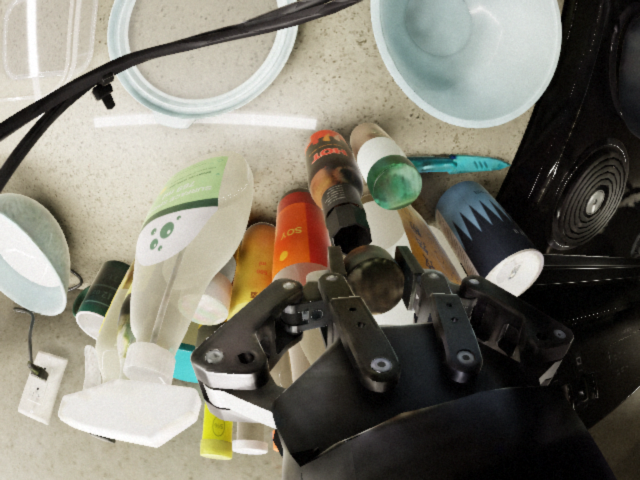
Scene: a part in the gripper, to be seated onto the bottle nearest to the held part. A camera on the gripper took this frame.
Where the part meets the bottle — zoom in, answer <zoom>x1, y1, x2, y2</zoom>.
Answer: <zoom>280, 180, 430, 330</zoom>
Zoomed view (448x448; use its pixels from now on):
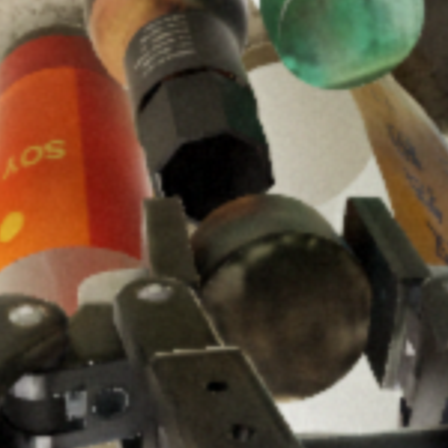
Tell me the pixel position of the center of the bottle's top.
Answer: x=213, y=178
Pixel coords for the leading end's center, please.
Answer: x=262, y=273
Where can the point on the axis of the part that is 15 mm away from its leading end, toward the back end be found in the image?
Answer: x=275, y=302
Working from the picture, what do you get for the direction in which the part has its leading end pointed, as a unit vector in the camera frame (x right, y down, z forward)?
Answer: [-0.01, -0.26, 0.96]
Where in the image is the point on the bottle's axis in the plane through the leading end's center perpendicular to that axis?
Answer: x=234, y=261
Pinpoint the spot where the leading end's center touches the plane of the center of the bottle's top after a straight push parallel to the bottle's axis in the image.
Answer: x=238, y=191
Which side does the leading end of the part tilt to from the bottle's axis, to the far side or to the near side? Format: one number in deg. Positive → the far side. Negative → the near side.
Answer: 25
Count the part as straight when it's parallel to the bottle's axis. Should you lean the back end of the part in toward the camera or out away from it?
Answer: away
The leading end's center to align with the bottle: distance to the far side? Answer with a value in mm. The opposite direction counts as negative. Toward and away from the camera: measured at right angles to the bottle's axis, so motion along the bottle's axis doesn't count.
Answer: -5.7
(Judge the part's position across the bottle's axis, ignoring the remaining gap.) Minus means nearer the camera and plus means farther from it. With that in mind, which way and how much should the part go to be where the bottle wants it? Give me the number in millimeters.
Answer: -5.7 mm
